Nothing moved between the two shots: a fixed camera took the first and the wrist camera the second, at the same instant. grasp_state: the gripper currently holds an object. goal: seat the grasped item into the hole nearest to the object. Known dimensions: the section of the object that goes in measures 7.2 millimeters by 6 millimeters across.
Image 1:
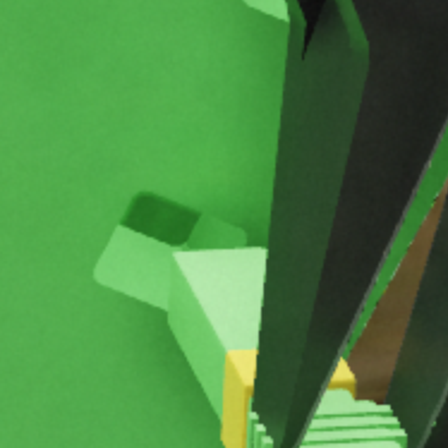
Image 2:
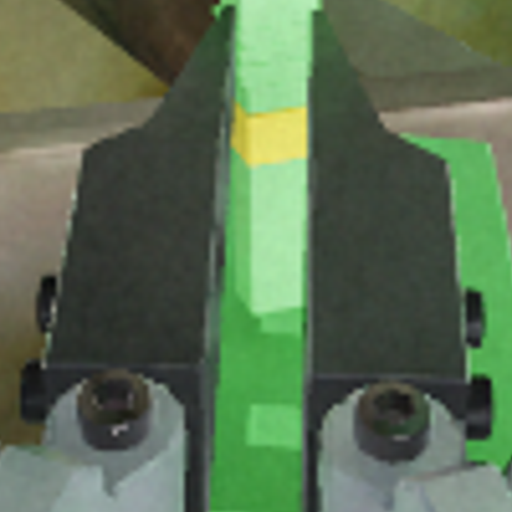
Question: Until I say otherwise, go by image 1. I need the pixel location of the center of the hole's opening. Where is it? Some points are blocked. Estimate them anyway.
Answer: (170, 256)
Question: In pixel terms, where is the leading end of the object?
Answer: (216, 284)
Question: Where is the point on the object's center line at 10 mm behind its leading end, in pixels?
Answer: (248, 342)
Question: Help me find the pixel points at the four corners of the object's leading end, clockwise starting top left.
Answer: (168, 248), (267, 243), (263, 320), (165, 325)
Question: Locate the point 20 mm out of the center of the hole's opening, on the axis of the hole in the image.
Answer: (204, 382)
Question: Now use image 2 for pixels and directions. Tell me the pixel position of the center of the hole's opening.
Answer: (300, 319)
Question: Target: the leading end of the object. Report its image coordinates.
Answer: (272, 299)
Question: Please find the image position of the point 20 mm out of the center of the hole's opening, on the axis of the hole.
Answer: (313, 156)
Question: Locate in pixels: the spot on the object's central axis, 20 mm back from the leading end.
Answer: (270, 140)
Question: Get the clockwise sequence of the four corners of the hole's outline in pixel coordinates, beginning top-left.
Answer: (262, 300), (340, 306), (339, 338), (258, 332)
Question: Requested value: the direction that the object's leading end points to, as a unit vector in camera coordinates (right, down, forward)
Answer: [0.01, 0.93, 0.35]
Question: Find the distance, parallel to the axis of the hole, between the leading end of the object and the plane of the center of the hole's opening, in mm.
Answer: 2.4 mm
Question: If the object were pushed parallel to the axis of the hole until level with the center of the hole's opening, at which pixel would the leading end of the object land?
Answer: (271, 317)
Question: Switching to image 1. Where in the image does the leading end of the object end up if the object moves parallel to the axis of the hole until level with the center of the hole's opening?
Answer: (212, 270)
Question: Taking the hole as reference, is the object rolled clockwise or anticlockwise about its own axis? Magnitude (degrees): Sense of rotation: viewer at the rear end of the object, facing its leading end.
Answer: 24° anticlockwise
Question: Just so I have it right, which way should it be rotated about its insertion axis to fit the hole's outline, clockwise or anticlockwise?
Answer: Clockwise
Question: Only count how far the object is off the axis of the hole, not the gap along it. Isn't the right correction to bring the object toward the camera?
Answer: Yes
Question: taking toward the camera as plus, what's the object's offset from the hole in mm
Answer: -2.0 mm
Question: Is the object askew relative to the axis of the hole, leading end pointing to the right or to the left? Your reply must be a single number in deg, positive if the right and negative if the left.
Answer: -6
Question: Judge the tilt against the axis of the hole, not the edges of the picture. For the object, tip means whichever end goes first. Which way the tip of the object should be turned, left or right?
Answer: It should be turned to the right.
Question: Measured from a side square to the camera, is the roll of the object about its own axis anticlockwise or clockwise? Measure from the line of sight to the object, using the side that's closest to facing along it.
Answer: clockwise
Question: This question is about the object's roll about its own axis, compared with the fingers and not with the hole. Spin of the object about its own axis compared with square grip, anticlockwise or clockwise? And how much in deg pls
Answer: 22° anticlockwise
